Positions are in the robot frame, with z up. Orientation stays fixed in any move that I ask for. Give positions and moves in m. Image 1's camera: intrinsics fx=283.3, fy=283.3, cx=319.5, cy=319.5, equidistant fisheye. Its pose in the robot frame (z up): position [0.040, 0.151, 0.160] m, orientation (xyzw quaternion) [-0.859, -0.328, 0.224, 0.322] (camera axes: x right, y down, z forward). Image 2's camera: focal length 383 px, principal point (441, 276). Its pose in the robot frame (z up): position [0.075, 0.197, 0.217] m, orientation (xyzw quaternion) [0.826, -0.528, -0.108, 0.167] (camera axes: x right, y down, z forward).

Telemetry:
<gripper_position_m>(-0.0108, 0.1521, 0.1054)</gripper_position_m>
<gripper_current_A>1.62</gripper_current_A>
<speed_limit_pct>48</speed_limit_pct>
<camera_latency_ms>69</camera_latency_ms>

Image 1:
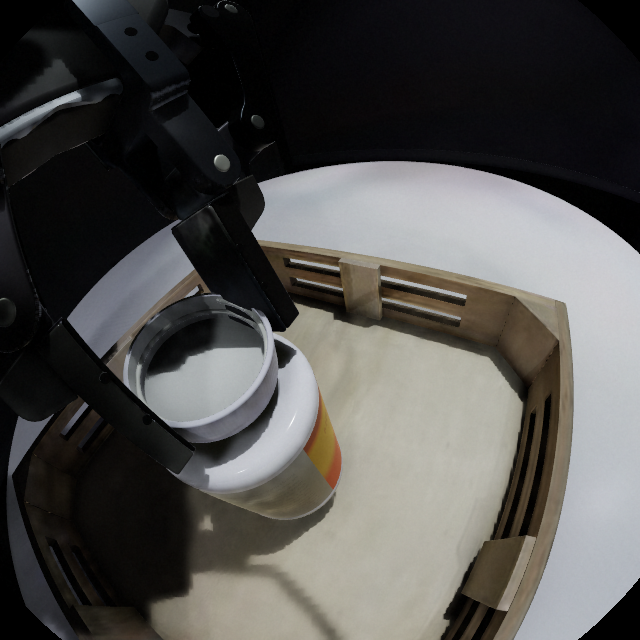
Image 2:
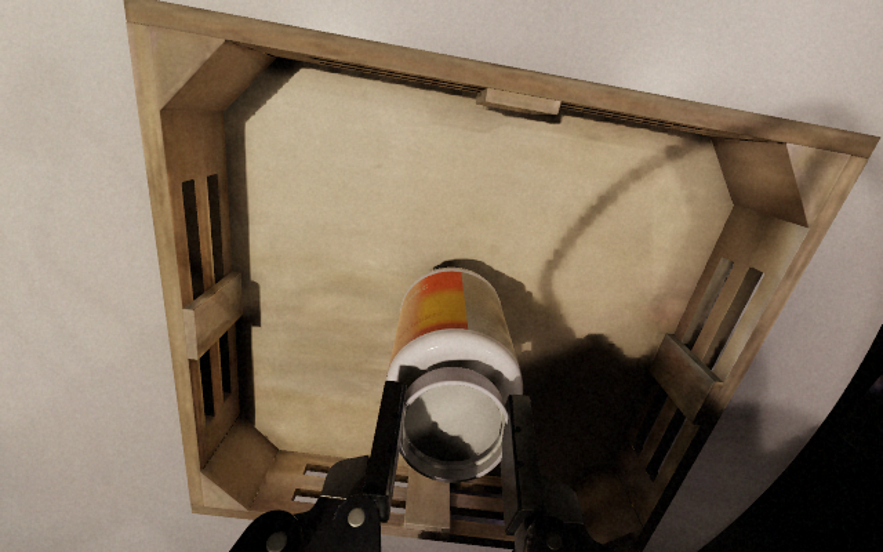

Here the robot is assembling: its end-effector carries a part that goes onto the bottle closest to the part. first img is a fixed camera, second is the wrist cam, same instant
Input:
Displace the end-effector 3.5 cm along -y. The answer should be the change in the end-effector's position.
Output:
(0.0000, -0.0350, 0.0000)
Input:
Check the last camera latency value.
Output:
69 ms
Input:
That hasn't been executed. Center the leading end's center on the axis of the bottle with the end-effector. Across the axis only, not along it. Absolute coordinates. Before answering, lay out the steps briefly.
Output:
Now at (-0.0108, 0.1521, 0.1054)
Move by (0.0010, -0.0007, 0.0000)
x: -0.0108 + 0.0010 = -0.0098
y: 0.1521 - 0.0007 = 0.1514
z: 0.1054 + 0.0000 = 0.1054
=> (-0.0098, 0.1514, 0.1054)
